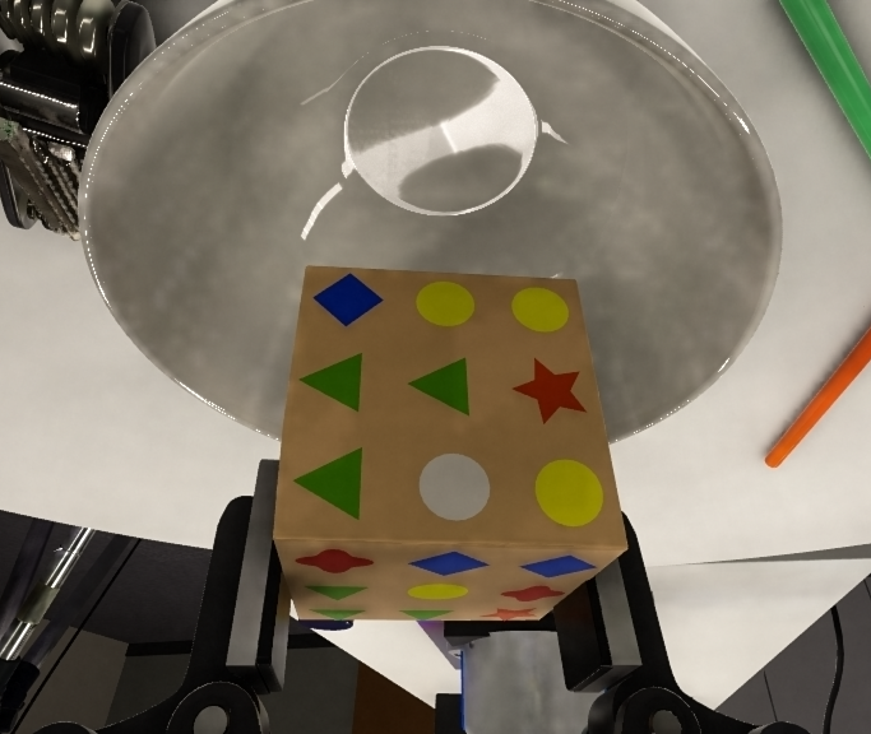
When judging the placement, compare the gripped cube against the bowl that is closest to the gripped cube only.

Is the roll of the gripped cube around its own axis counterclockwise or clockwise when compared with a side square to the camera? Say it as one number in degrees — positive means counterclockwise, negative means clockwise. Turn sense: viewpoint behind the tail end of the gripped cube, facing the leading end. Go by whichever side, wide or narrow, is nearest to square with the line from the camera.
-6
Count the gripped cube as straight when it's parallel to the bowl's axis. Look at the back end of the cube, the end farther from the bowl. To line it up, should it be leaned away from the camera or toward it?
Toward it
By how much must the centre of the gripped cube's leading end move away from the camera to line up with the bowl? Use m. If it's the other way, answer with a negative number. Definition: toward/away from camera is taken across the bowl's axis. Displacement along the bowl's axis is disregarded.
-0.0003
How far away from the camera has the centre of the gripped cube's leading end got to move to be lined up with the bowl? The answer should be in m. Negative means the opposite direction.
-0.0003
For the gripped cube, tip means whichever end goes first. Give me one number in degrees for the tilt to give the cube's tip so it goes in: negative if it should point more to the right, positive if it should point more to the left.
-4°
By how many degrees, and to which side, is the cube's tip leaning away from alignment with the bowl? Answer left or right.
4 degrees, left
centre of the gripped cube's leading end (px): (430, 347)
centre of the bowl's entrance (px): (430, 325)
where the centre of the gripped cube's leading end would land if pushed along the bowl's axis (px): (432, 326)
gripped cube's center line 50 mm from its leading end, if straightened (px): (419, 561)
